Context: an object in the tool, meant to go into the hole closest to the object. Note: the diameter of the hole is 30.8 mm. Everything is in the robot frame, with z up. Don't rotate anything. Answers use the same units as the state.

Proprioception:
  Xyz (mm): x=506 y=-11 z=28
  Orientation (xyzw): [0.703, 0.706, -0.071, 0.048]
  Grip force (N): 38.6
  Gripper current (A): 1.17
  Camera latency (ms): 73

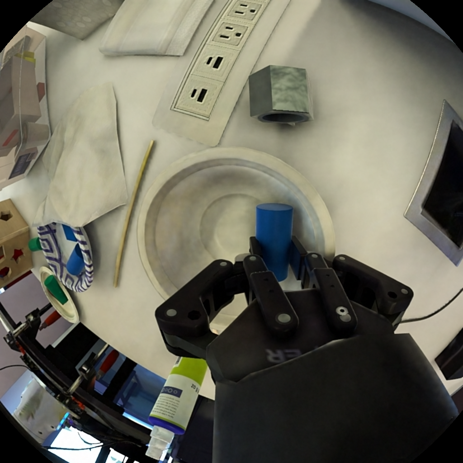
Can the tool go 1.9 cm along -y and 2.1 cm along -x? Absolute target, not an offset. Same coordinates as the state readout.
x=485 y=-30 z=28
